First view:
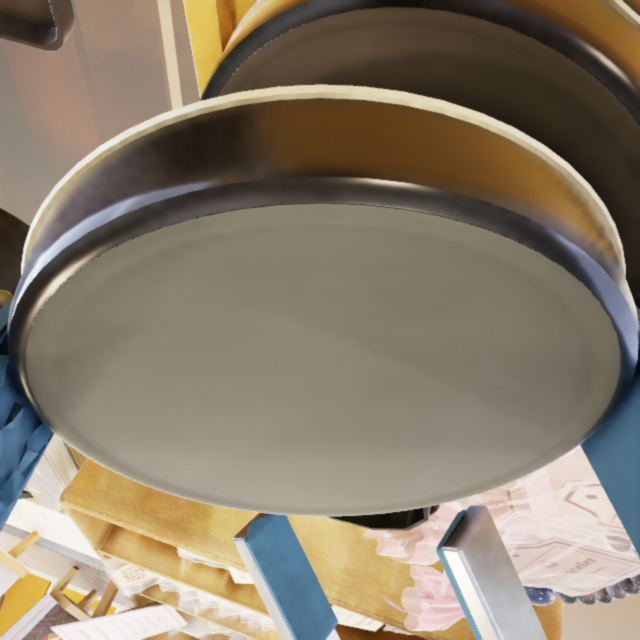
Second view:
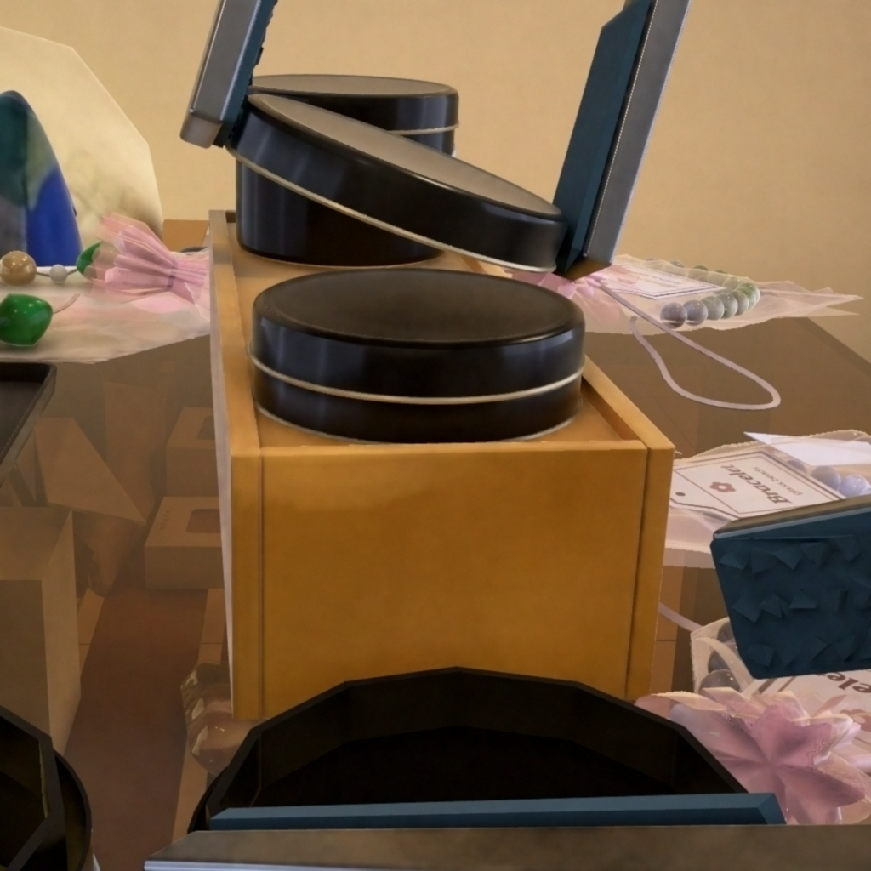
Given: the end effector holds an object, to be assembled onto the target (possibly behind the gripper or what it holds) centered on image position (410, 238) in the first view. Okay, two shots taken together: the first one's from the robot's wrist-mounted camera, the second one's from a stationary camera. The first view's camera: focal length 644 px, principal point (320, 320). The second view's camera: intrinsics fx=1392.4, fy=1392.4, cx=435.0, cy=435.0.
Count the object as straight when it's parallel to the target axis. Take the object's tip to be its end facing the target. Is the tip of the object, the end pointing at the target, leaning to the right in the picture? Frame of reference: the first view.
No

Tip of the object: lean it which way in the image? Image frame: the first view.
Right

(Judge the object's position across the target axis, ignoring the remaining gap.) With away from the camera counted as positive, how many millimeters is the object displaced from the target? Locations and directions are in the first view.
1.7 mm

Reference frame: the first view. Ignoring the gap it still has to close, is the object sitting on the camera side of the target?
No

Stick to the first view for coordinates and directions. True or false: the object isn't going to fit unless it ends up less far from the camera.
True

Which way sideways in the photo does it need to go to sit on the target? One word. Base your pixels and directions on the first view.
right

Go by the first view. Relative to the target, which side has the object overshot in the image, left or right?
Left

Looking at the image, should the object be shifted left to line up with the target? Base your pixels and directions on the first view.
No
